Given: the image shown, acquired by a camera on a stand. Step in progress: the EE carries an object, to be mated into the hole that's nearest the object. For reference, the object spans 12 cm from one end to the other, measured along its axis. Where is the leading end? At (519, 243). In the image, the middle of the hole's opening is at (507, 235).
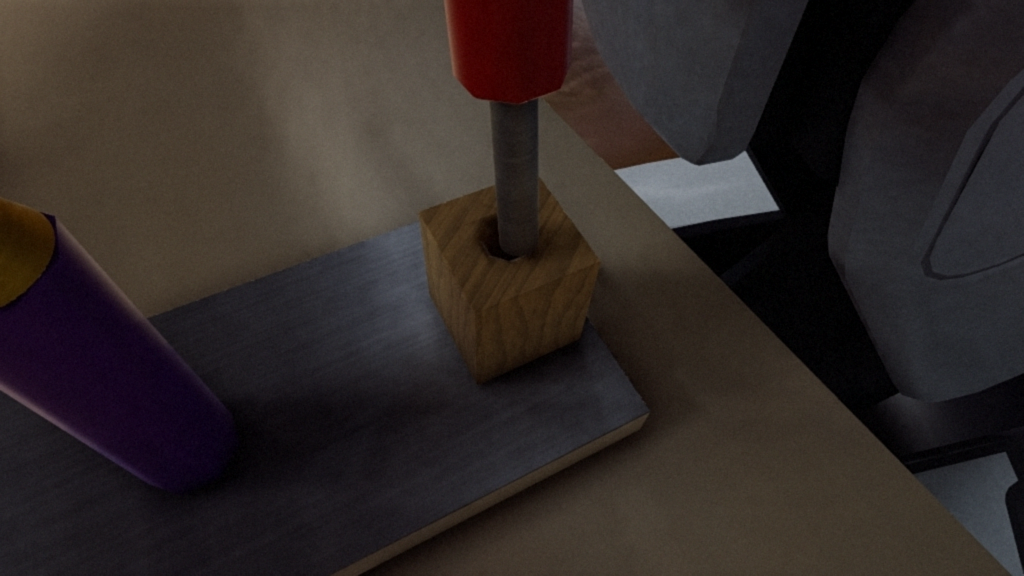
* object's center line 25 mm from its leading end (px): (515, 148)
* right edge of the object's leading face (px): (539, 243)
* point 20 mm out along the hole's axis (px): (511, 170)
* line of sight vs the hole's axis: 39°
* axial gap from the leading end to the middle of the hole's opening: 1.1 mm
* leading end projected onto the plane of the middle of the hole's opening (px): (519, 246)
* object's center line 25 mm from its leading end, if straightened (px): (525, 159)
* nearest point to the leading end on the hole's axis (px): (507, 232)
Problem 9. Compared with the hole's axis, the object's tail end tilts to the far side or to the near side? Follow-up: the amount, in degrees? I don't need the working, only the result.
6° to the far side
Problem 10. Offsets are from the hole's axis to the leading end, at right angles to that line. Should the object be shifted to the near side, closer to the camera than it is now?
No
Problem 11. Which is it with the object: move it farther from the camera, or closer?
Move it farther from the camera, 2.8 mm.
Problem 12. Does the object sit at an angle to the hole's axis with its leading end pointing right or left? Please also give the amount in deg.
5° right
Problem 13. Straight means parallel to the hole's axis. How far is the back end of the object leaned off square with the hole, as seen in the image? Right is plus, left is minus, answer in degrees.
-5°
